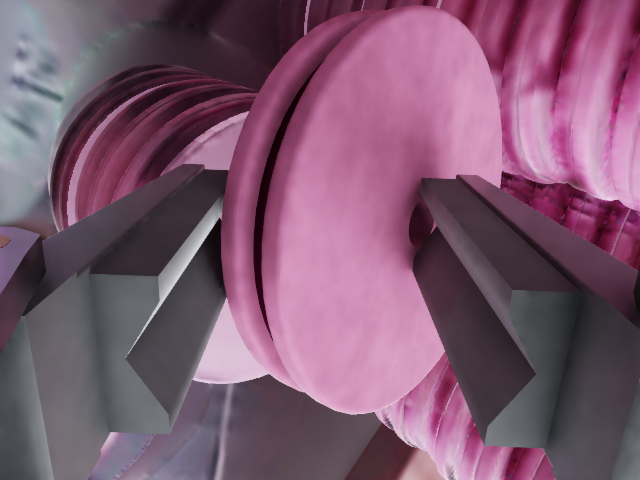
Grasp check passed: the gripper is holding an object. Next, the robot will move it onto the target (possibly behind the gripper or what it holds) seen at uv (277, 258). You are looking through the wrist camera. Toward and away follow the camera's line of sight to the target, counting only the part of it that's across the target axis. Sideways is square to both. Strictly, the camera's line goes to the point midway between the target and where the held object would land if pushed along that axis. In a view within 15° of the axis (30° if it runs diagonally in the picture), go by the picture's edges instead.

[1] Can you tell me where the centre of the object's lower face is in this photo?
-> (364, 211)
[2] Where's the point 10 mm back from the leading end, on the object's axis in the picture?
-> (400, 218)
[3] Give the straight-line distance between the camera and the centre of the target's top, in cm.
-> 15.2 cm
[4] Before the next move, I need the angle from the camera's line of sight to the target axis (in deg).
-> 44
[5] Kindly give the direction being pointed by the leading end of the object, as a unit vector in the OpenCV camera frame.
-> [-0.75, -0.20, 0.62]
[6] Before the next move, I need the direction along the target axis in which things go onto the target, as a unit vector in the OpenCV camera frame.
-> [-0.62, -0.38, 0.69]
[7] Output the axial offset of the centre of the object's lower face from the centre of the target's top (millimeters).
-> 30.4
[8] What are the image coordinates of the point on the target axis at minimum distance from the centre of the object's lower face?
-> (344, 305)
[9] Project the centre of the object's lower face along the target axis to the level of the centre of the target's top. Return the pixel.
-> (290, 175)
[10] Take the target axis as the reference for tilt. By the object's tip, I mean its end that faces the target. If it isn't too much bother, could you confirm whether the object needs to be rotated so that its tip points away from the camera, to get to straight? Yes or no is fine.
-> Yes
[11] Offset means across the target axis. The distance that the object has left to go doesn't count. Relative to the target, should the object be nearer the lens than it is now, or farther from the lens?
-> Farther
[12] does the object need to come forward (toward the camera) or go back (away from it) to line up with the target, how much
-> back, 12.3 mm
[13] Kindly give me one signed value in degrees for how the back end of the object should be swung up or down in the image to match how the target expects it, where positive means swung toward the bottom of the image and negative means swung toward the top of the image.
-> +12°
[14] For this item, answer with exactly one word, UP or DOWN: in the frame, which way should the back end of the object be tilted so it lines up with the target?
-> DOWN
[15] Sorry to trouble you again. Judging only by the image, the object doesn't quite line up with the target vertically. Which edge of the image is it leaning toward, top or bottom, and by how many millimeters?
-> Top, 22.6 mm
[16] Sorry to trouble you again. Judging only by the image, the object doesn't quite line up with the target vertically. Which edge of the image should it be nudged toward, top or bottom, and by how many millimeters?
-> Bottom, 22.6 mm
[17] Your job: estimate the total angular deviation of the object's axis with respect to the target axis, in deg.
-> 13
